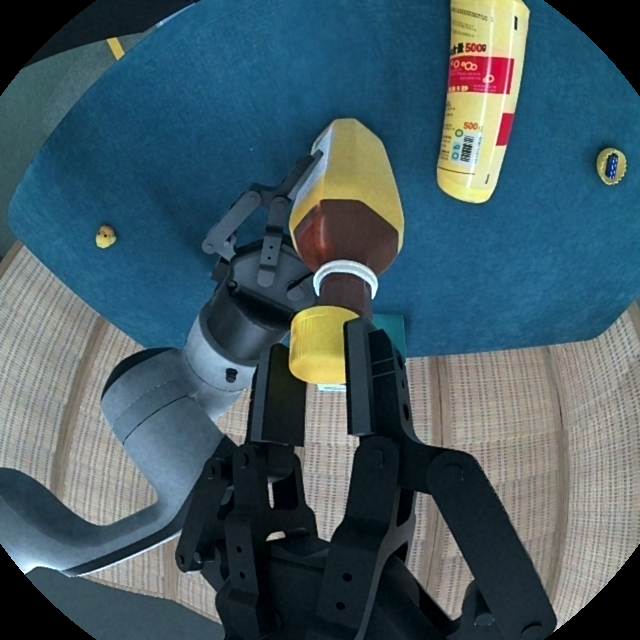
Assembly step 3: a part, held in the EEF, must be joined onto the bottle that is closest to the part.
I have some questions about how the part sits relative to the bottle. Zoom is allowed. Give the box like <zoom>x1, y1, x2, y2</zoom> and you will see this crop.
<zoom>260, 280, 420, 440</zoom>
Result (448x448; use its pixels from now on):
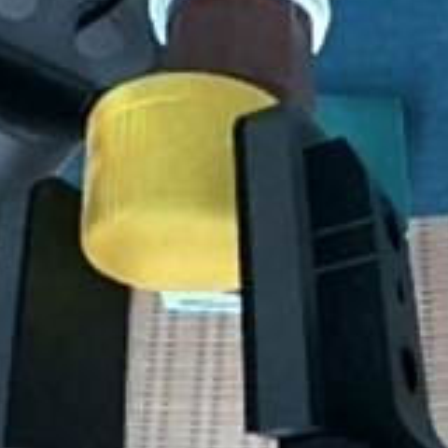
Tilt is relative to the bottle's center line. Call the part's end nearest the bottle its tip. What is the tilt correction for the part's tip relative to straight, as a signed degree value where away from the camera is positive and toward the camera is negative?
-2°
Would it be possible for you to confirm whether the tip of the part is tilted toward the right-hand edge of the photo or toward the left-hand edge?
It is tilted toward the left-hand edge.
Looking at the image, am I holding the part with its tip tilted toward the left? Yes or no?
Yes
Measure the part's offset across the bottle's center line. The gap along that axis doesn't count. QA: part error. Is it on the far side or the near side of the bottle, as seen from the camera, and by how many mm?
Near side, 5.5 mm
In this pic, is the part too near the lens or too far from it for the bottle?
Too near
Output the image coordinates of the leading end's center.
(192, 131)
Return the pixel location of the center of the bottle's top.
(235, 114)
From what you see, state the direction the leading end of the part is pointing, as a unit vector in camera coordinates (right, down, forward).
[0.01, -0.83, 0.56]
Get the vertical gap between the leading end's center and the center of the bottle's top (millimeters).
6.9
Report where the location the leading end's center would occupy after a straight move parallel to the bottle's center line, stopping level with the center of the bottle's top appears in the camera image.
(195, 91)
